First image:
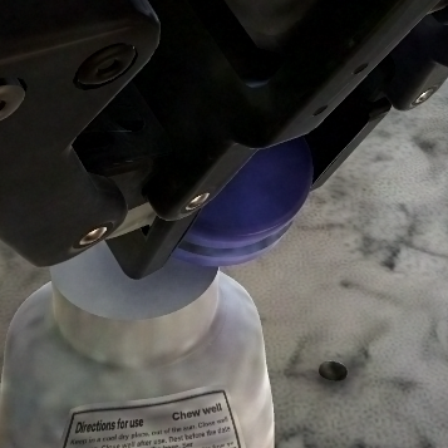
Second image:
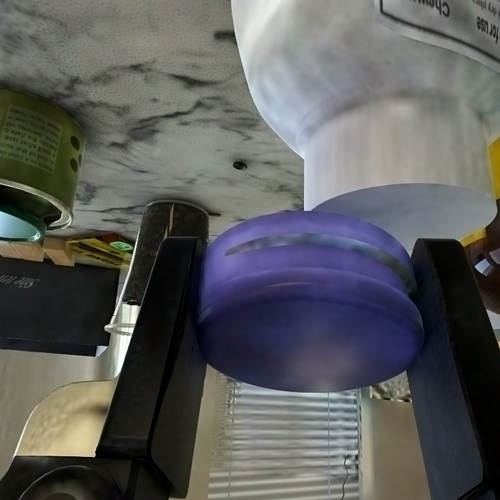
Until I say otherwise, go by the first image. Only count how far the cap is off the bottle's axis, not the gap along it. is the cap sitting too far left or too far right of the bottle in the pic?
too far right

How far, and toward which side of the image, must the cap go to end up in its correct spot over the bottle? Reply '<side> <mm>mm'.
left 14mm

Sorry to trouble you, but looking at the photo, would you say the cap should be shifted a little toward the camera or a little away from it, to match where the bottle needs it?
toward

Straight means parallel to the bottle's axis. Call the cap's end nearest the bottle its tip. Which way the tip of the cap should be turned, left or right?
It should be turned to the right.

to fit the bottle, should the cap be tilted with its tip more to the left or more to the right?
right

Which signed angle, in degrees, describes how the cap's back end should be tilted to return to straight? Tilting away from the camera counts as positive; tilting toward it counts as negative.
+16°

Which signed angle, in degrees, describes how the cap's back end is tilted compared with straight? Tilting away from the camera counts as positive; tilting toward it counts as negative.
-16°
